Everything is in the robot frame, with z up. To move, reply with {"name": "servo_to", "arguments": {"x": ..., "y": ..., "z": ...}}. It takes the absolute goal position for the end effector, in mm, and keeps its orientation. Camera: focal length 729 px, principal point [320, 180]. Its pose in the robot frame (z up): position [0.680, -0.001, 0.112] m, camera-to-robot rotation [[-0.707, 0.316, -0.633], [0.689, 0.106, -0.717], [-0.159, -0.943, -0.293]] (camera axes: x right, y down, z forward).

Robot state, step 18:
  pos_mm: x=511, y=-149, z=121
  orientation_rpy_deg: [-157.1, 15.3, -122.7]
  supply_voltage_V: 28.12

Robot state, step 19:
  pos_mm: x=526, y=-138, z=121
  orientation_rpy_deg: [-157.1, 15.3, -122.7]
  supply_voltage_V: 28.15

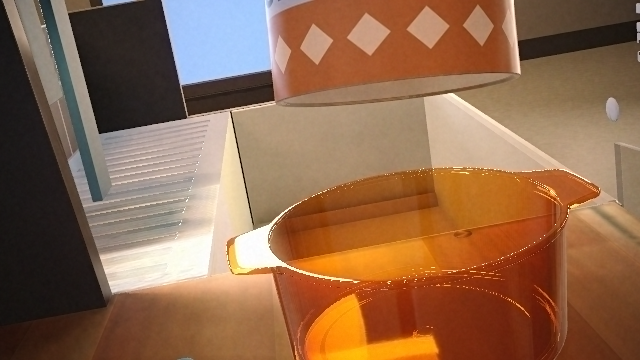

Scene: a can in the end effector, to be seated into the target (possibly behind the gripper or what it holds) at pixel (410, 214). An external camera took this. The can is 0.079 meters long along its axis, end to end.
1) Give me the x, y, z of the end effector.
x=526, y=-138, z=121

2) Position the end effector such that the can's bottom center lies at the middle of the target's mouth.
{"name": "servo_to", "arguments": {"x": 527, "y": -138, "z": 86}}

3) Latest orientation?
[-157.1, 15.3, -122.7]
